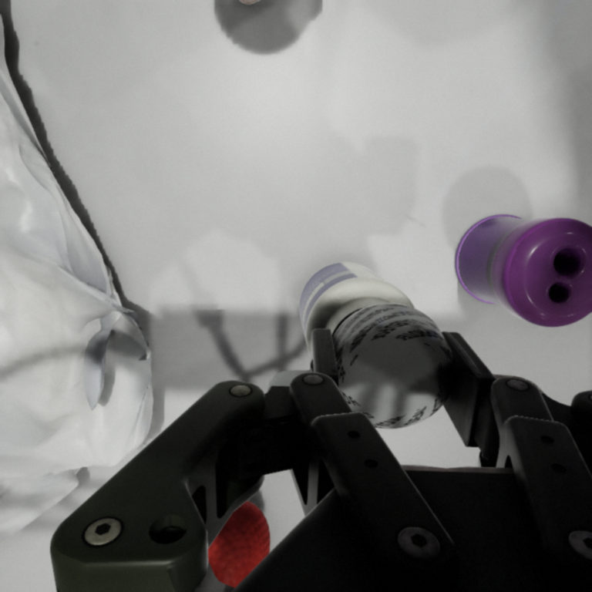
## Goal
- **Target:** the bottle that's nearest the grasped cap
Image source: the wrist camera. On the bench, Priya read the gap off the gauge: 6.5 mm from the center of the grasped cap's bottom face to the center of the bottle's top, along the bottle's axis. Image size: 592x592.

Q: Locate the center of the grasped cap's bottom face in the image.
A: (385, 353)
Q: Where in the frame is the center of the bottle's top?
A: (374, 351)
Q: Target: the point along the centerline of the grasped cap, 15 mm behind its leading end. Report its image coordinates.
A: (392, 377)
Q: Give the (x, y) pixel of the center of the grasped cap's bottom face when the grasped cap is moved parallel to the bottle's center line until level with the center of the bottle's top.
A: (381, 347)
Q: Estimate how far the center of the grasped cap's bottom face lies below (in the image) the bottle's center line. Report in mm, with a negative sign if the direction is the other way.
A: -1
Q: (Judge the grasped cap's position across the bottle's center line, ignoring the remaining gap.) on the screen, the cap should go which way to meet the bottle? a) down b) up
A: a
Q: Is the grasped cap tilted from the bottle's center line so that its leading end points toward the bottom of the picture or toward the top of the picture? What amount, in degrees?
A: Up, 13°
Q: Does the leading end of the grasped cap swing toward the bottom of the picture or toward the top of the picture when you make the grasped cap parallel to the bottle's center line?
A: Down
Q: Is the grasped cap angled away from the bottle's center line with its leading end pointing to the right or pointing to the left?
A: Right
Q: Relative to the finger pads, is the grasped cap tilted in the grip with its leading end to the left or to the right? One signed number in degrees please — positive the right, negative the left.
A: 0
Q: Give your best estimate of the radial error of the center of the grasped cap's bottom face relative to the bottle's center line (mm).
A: 3 mm
